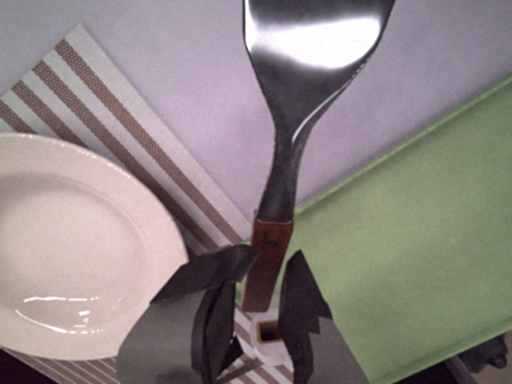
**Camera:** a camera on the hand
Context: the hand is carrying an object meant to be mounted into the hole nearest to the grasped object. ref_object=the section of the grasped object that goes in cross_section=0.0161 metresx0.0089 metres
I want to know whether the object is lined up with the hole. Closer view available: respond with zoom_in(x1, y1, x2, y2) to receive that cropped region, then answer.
zoom_in(200, 254, 330, 384)
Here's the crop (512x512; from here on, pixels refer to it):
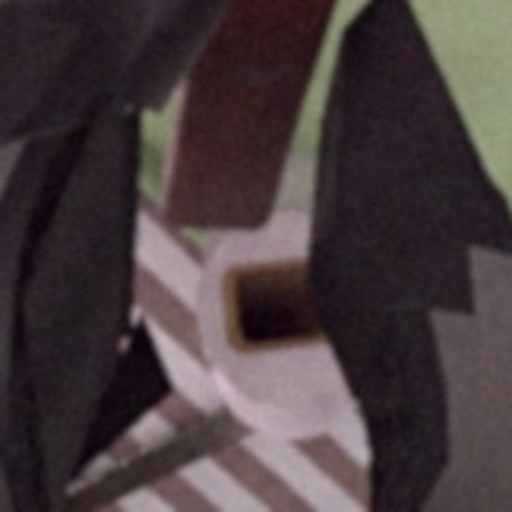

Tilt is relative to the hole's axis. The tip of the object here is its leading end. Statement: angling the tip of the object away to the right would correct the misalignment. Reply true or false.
true

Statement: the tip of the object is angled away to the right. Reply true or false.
false

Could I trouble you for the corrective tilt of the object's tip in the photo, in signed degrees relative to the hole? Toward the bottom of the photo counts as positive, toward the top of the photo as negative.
+3°

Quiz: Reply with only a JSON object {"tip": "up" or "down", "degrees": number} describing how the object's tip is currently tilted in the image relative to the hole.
{"tip": "up", "degrees": 3}

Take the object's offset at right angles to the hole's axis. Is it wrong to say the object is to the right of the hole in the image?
Yes

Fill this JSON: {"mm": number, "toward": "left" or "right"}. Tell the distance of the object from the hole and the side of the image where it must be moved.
{"mm": 9.6, "toward": "right"}

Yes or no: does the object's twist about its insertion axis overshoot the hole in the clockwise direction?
Yes

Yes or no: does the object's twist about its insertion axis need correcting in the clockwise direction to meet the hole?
No

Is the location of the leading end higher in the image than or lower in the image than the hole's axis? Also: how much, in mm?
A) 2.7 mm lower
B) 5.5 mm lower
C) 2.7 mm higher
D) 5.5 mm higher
A

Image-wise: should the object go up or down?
Up
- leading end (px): (215,203)
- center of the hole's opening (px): (287,303)
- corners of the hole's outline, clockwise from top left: (232,273), (333,261), (344,333), (239,346)
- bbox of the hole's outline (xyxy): [232, 261, 344, 346]
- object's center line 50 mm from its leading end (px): (242,75)
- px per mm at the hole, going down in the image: 5.5
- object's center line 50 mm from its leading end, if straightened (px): (186,57)
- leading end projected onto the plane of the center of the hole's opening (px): (238,318)
